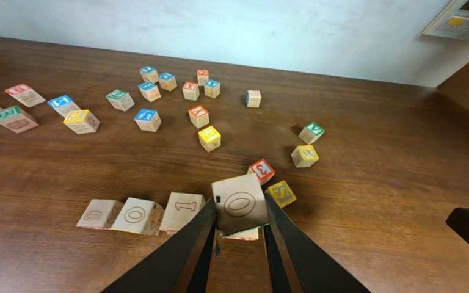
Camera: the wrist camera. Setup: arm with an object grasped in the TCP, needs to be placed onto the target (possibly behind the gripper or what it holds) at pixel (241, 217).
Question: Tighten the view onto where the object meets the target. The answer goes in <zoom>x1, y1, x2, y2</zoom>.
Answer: <zoom>190, 180, 290, 280</zoom>
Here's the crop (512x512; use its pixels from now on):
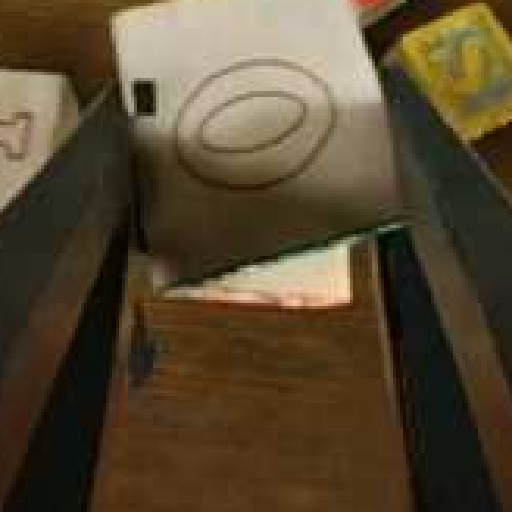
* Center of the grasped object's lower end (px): (251, 150)
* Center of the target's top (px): (262, 191)
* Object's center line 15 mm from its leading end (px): (253, 130)
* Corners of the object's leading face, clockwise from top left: (136, 75), (314, 30), (379, 234), (174, 295)
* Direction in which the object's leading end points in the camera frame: [0.01, 0.55, 0.83]
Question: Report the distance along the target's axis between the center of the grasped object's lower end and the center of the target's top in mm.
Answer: Unclear when looking along the axis: probably 12 to 26 mm. A look from the side would help.
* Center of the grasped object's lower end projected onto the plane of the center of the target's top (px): (238, 174)
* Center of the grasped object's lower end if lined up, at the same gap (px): (279, 169)
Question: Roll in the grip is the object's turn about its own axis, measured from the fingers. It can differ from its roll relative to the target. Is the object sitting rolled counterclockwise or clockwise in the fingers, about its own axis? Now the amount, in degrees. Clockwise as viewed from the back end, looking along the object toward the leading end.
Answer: 15° counterclockwise
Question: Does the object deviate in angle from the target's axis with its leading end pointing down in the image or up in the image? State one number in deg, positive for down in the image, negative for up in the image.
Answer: -2
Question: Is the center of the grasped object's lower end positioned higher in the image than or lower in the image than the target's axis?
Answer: Higher
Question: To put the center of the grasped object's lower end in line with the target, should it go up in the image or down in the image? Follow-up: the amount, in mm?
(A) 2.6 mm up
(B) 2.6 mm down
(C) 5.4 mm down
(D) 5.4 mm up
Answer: B
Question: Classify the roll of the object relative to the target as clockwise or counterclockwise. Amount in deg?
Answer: 17° counterclockwise
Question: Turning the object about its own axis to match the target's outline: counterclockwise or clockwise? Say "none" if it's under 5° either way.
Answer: Clockwise
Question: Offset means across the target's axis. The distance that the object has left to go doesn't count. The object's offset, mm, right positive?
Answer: -4.3 mm
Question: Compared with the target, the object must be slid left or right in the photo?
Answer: Right
